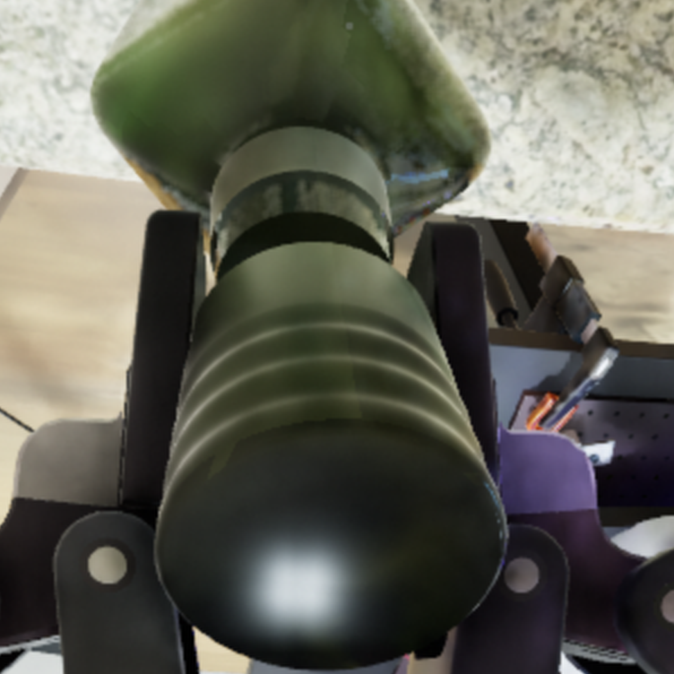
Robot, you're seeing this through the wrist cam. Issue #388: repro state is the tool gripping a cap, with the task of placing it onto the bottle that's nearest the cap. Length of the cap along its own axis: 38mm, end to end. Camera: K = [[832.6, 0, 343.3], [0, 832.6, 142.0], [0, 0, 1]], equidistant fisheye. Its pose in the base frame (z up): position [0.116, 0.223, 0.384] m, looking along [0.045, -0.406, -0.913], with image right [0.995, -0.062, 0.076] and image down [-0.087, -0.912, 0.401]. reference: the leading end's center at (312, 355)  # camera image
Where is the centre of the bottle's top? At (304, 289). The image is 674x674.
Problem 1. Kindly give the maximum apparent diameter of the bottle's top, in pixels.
180
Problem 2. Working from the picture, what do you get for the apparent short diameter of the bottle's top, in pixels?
148
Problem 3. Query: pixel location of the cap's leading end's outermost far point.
(320, 453)
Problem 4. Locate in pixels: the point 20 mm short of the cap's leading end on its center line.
(321, 449)
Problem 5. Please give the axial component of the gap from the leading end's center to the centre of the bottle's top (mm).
24
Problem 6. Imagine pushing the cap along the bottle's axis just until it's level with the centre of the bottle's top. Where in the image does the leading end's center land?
(305, 256)
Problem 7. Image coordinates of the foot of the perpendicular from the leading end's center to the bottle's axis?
(311, 391)
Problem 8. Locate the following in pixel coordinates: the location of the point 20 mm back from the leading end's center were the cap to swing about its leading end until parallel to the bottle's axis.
(321, 471)
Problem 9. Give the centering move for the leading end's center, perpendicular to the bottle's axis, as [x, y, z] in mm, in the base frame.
[-0.6, -5.9, 0.0]
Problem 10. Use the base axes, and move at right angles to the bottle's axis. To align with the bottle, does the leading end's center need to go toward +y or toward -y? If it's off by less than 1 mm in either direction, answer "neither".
-y
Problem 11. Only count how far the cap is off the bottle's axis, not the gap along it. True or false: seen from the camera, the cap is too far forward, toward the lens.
True
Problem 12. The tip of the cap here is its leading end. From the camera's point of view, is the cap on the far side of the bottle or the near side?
The near side
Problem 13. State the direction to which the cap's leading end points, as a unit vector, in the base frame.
[-0.01, -0.15, -0.99]
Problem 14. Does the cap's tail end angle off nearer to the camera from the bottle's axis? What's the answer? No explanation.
yes
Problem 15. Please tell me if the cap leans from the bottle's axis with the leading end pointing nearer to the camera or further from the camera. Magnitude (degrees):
9 degrees further
